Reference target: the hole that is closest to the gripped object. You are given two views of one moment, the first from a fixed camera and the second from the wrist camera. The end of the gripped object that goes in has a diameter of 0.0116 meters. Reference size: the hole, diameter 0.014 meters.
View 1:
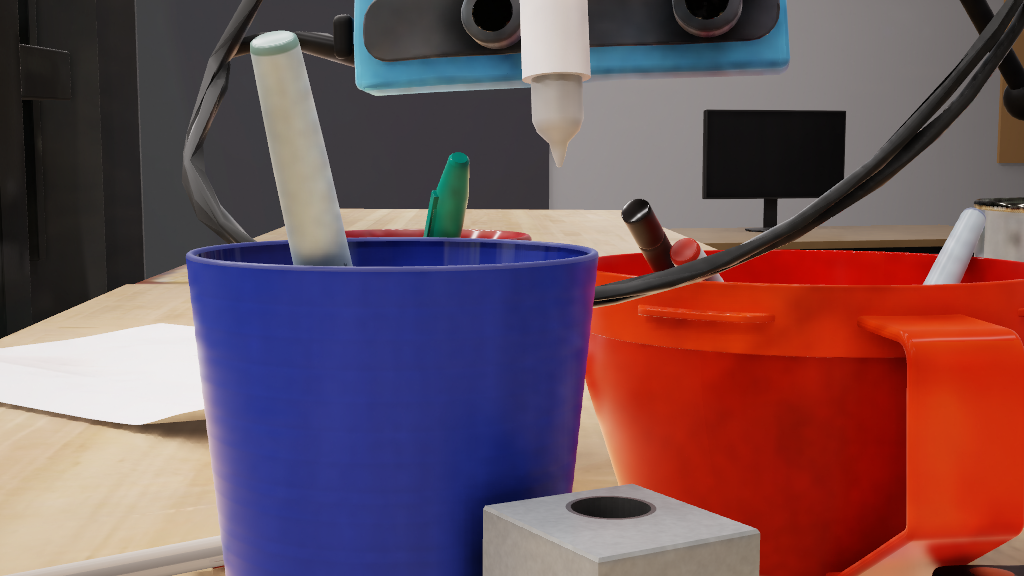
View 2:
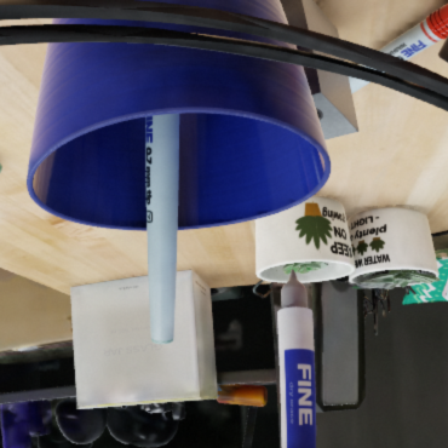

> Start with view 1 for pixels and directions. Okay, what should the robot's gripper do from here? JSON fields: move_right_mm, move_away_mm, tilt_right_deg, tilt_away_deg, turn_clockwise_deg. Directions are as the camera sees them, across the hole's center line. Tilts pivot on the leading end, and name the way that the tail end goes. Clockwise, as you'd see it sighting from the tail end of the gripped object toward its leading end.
{"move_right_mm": 9.4, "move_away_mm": 1.0, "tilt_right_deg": 3, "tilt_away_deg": -7, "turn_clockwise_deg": 0}
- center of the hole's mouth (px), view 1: [610, 507]
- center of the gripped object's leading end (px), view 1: [559, 166]
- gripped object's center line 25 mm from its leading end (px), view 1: [553, 20]
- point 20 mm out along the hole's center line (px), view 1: [612, 393]
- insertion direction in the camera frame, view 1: [-0.01, 0.99, 0.10]
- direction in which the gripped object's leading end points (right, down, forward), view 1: [0.04, 1.00, -0.03]
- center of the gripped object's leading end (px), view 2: [292, 269]
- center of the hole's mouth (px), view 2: [301, 116]
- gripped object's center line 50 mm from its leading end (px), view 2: [298, 417]
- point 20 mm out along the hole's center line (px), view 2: [308, 164]
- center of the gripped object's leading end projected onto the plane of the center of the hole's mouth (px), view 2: [275, 117]
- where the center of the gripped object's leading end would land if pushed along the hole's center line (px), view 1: [556, 507]
